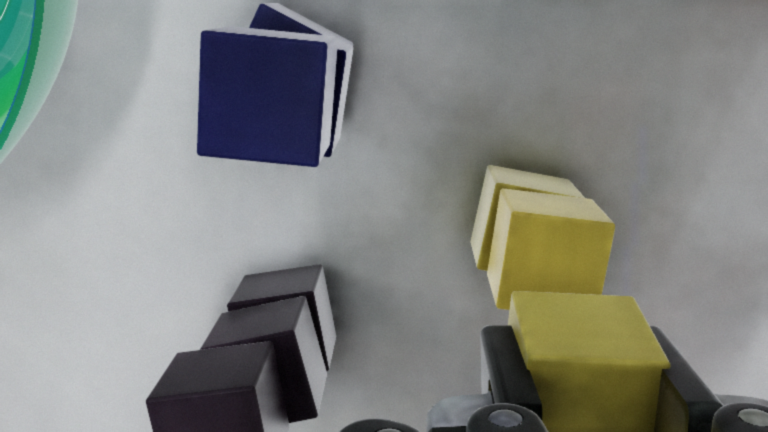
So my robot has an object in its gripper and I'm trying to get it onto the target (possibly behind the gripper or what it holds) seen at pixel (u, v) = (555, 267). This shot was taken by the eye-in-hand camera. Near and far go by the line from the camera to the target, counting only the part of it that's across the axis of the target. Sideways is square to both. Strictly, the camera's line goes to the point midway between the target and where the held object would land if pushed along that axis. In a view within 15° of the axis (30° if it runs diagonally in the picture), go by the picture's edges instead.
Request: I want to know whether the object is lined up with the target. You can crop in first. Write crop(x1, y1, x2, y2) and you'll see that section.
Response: crop(280, 52, 660, 432)
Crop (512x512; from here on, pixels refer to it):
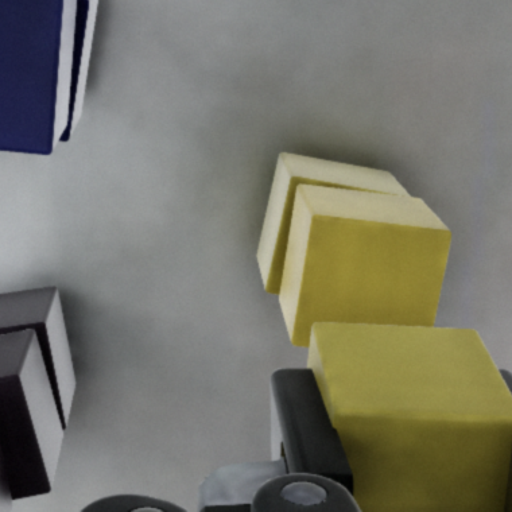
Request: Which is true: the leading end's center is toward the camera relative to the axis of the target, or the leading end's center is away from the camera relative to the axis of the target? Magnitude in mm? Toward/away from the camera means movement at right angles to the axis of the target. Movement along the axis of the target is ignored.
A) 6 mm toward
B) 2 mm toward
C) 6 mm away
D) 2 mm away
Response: C
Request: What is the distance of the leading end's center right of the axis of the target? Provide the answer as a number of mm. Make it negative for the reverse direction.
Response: -6
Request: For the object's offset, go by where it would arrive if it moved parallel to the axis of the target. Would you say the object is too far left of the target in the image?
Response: Yes
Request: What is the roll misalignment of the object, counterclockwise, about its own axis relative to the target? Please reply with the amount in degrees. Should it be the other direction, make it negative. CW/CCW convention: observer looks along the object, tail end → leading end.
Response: 4
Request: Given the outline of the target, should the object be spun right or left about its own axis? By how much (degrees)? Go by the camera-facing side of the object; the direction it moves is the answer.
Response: right, 4°
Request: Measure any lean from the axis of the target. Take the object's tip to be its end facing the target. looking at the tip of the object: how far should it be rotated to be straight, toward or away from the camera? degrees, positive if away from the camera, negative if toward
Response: +7°
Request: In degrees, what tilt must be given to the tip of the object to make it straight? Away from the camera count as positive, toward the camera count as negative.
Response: +7°
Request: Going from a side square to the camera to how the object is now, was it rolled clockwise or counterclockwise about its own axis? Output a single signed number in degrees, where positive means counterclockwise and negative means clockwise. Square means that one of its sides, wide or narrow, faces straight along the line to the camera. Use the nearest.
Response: -23
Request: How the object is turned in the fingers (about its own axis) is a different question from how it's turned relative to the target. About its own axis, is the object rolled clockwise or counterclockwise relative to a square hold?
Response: clockwise
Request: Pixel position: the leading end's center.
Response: [383, 394]
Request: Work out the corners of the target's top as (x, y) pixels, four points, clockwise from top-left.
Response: [312, 214], [454, 231], [427, 364], [290, 347]
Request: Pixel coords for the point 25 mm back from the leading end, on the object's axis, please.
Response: [417, 492]
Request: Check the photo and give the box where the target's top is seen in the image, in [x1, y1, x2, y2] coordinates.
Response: [290, 214, 454, 364]
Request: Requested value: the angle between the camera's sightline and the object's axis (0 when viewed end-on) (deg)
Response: 34°
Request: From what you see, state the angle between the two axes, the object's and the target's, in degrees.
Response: 8°
